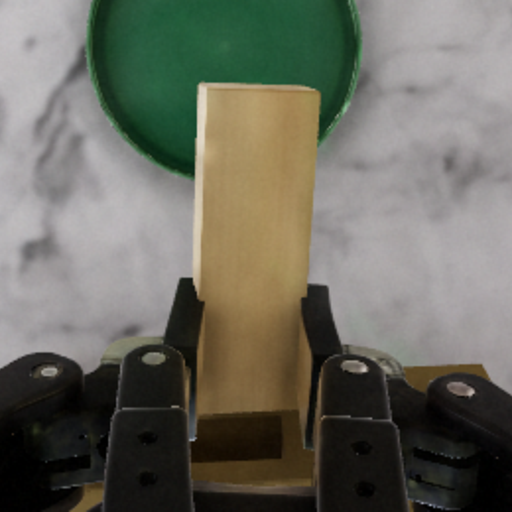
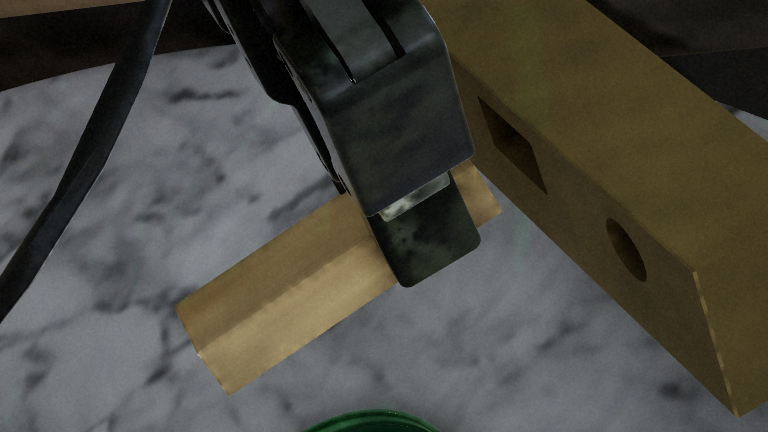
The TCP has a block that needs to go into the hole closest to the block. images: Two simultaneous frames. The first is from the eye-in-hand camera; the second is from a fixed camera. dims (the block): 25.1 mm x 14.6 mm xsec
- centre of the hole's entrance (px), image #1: (230, 438)
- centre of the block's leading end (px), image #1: (242, 398)
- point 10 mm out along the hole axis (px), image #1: (228, 405)
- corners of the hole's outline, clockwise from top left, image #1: (178, 420), (281, 415), (286, 458), (174, 463)
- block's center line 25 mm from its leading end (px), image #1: (247, 301)
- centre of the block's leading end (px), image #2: (471, 167)
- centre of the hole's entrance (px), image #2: (512, 145)
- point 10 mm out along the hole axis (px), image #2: (475, 165)
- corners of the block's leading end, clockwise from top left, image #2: (439, 124), (474, 164), (503, 211), (468, 170)
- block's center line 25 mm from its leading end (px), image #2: (382, 228)
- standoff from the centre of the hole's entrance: 10.1 mm
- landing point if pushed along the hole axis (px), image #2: (508, 146)
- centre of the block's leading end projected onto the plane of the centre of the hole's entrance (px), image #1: (243, 431)
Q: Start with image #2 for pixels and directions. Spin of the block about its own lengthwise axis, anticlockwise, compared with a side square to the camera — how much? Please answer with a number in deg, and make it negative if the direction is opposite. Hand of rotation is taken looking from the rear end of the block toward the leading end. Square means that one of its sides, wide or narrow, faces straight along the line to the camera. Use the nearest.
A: -29.4
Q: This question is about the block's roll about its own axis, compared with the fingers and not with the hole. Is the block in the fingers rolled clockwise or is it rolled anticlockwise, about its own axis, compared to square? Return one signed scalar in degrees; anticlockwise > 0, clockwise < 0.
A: 10.6
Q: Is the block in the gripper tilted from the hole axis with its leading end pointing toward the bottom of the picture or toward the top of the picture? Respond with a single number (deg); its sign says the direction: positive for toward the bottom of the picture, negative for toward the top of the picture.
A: -4.5
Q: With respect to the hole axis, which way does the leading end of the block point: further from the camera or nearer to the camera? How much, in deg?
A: nearer, 9.5°
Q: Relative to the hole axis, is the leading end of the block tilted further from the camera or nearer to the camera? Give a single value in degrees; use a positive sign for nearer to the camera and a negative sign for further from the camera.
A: 9.5
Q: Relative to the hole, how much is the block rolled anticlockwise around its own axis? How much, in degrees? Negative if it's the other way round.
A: 8.8
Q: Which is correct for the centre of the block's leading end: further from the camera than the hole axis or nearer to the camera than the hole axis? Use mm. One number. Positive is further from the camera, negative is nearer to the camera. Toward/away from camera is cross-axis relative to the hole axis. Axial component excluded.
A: 4.2
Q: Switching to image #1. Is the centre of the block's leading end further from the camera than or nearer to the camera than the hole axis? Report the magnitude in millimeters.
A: further, 2.4 mm
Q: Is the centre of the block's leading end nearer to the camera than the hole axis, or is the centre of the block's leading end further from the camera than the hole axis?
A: further
